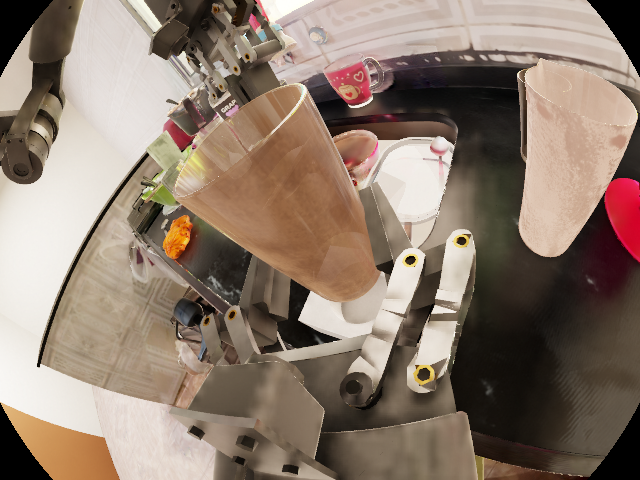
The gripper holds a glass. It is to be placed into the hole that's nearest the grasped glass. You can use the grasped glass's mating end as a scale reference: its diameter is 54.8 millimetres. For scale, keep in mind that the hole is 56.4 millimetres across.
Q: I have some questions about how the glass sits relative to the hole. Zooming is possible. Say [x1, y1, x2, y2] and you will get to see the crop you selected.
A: [110, 40, 470, 400]
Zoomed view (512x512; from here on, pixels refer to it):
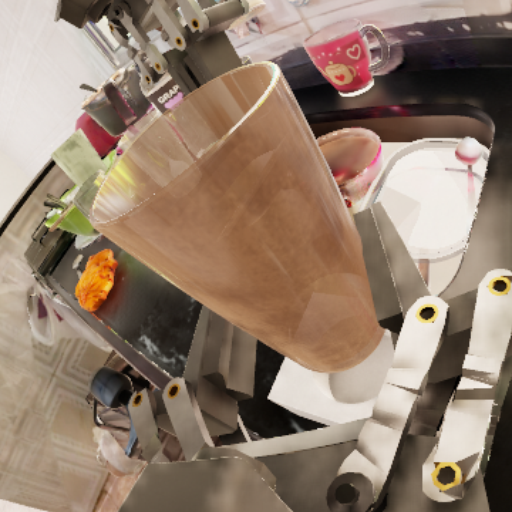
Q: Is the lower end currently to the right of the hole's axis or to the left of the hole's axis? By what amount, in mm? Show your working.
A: Lower end at (336, 323), hole at (355, 357)
Gap along the axis ≈ 46.1 mm
Pushed straight in, it lands at (365, 359)
Its miss has a component of 9.7 px right
Scale that way ≈ 1.67 px/mm
Offset = 9.7 / 1.67 = 5.8 mm
Final answer: Right, 5.8 mm
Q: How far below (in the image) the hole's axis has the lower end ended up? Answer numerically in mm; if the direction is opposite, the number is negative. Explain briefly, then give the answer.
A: Lower end at (336, 323), hole at (355, 357)
Gap along the axis ≈ 46.1 mm
Pushed straight in, it lands at (365, 359)
Its miss has a component of 4.0 px toward the bottom of the picture
Scale that way ≈ 1.56 px/mm
Offset = 4.0 / 1.56 = 2.6 mm
Final answer: 2.6
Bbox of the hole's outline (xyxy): [311, 314, 402, 403]
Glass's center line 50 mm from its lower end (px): (284, 262)
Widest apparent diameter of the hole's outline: 96 px
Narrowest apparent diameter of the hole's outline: 83 px
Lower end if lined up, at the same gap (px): (324, 321)
